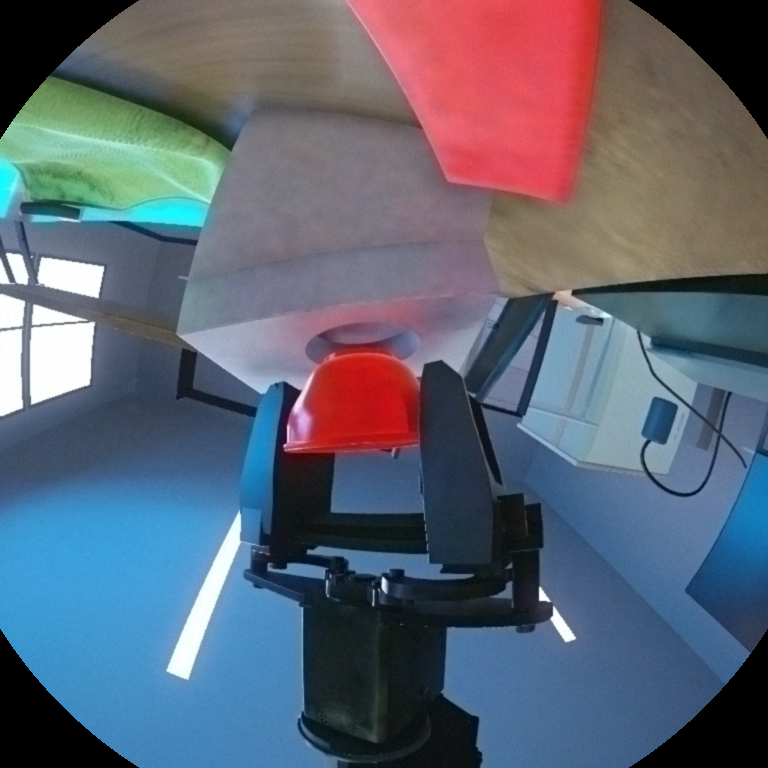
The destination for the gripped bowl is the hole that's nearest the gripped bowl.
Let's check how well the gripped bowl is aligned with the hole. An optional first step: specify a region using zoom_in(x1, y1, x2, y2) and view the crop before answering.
zoom_in(270, 250, 500, 480)
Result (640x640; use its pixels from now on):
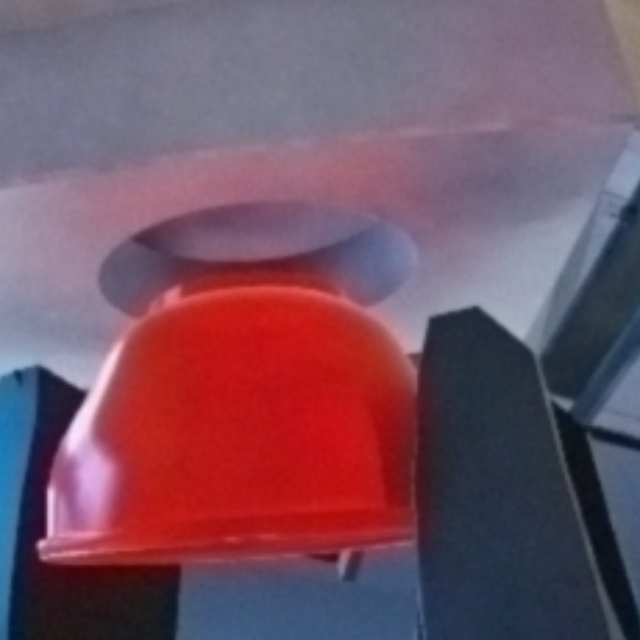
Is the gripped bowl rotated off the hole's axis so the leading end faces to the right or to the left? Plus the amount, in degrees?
Right, 1°
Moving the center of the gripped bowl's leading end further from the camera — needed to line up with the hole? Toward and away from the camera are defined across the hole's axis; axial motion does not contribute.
Yes
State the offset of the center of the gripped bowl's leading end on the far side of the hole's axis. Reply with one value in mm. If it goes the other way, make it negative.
-6.8
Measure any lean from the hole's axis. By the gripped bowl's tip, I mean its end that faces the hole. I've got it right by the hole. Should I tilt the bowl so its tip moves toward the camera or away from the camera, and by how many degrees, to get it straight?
Tip away from the camera, 3°
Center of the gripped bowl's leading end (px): (248, 307)
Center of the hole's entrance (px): (258, 278)
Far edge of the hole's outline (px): (261, 332)
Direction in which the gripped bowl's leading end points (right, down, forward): [-0.08, -0.97, 0.24]
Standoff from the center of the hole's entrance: 6.4 mm
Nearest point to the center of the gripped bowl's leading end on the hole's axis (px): (262, 327)
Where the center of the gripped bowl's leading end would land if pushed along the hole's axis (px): (244, 255)
